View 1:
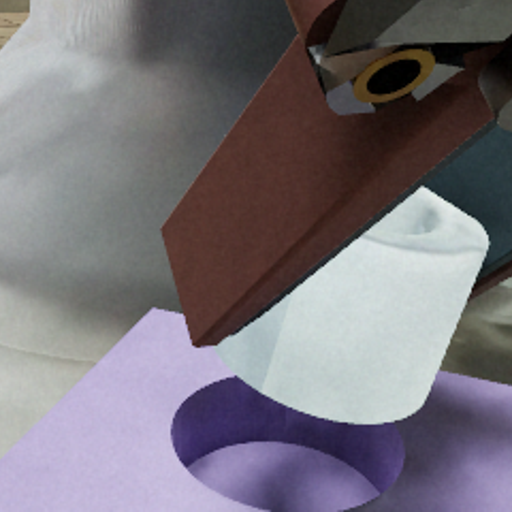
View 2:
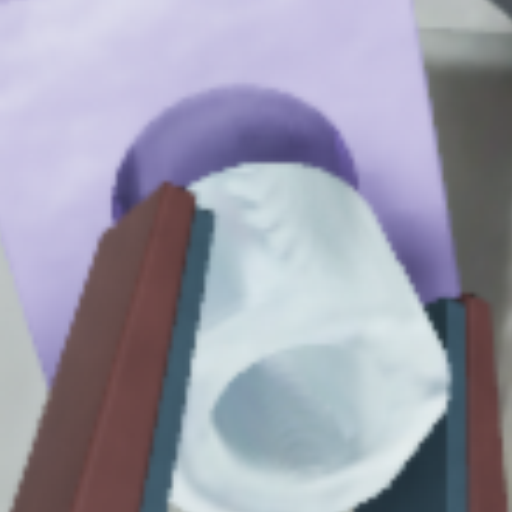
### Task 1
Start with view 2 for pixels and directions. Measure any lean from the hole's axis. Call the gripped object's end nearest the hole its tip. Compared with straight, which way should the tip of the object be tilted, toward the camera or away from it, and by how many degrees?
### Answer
Away from the camera, 11°
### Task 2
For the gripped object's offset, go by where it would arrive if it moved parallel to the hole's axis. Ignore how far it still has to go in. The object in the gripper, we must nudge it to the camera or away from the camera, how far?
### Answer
To the camera, 4 mm.
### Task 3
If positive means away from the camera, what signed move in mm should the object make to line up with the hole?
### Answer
-4 mm
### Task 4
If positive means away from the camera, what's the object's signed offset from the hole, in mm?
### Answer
+4 mm
